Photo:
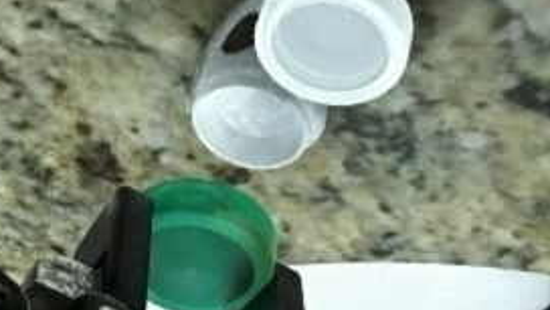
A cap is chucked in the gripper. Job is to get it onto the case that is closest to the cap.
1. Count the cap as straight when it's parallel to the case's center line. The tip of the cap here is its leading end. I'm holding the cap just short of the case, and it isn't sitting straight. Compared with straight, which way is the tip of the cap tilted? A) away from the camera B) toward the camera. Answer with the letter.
A
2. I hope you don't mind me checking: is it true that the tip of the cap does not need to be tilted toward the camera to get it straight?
No
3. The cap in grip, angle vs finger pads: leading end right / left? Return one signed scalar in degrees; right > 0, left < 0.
0
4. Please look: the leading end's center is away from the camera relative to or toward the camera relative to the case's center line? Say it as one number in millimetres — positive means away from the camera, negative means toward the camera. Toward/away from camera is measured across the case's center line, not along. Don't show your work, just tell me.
-5.6
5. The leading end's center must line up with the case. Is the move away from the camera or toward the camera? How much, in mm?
Away, 5.6 mm
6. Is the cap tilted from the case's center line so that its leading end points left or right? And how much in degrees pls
Left, 7 degrees
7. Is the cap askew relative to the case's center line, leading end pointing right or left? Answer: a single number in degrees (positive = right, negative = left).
-7
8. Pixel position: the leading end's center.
[199, 233]
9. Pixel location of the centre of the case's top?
[248, 127]
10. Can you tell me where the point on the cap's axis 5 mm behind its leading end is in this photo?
[196, 252]
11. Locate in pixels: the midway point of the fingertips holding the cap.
[184, 266]
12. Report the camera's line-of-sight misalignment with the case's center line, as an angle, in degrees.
46 degrees
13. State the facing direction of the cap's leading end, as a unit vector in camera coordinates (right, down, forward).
[0.17, -0.67, 0.72]
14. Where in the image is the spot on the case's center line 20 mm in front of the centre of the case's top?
[227, 192]
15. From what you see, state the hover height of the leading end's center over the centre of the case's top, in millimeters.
37.4 mm
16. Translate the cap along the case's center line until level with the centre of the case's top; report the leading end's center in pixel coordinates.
[242, 107]
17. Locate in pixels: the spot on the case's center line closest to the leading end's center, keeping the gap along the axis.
[206, 254]
